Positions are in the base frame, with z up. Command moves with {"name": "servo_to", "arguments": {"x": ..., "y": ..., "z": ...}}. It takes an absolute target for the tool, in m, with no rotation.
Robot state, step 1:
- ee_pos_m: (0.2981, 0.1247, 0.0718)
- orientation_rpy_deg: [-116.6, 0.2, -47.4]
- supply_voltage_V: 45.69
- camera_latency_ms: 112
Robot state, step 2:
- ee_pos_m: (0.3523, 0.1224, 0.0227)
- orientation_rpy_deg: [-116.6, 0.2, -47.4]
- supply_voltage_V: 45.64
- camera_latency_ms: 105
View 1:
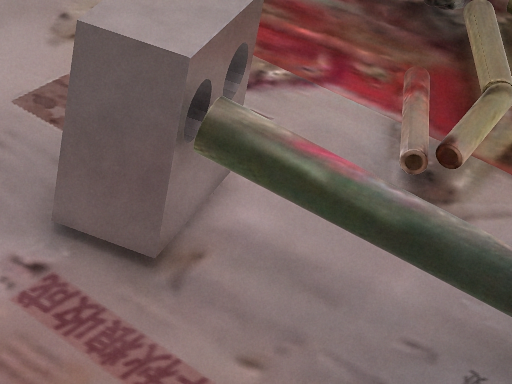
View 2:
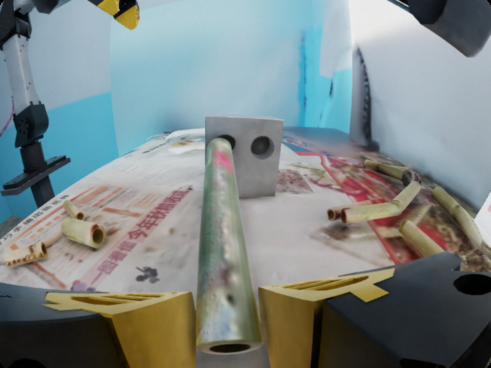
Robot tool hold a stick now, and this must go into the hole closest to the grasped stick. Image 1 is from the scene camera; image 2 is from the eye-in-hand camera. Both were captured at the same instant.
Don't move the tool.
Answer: {"name": "servo_to", "arguments": {"x": 0.3523, "y": 0.1224, "z": 0.0227}}
